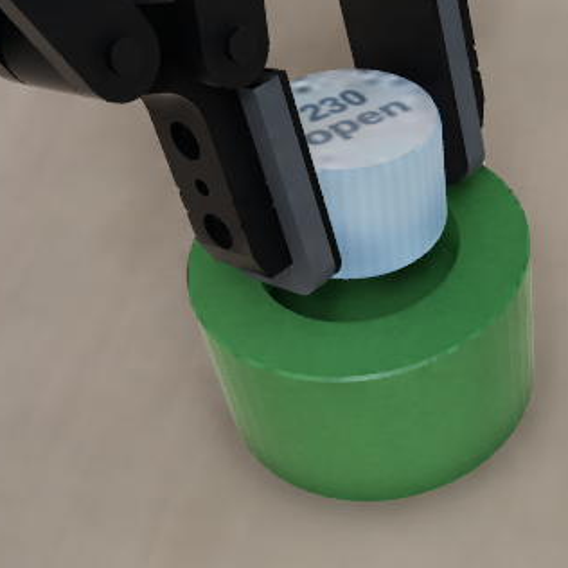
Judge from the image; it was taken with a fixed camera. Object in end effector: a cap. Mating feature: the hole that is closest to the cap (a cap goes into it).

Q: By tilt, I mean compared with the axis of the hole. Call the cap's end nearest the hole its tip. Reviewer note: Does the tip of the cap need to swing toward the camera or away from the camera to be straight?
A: The tip needs to swing 5° away from the camera.

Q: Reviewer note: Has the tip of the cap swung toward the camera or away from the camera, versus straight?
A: The tip has swung 5° toward the camera.

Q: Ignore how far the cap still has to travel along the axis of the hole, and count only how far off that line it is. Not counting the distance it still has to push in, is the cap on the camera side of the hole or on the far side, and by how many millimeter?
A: On the far side, 0.9 mm.

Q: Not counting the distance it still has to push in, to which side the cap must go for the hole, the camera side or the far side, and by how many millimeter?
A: To the camera side, 0.9 mm.

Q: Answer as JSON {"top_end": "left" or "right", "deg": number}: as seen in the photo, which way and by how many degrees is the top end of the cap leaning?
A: {"top_end": "right", "deg": 5}

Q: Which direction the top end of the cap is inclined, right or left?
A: It is inclined to the right.

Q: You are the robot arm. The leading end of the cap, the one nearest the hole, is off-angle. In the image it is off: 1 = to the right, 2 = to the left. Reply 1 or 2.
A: 2
